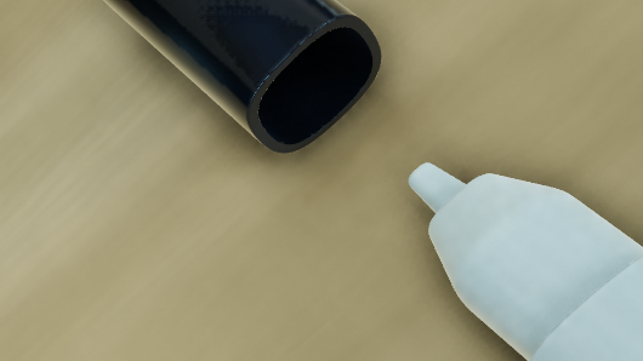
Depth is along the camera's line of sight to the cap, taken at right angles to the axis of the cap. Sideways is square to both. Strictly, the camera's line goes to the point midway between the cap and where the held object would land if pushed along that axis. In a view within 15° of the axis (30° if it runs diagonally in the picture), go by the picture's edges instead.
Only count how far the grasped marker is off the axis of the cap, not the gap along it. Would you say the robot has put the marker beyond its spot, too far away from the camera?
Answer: Yes
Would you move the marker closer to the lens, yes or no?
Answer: Yes
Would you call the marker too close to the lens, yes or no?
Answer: No
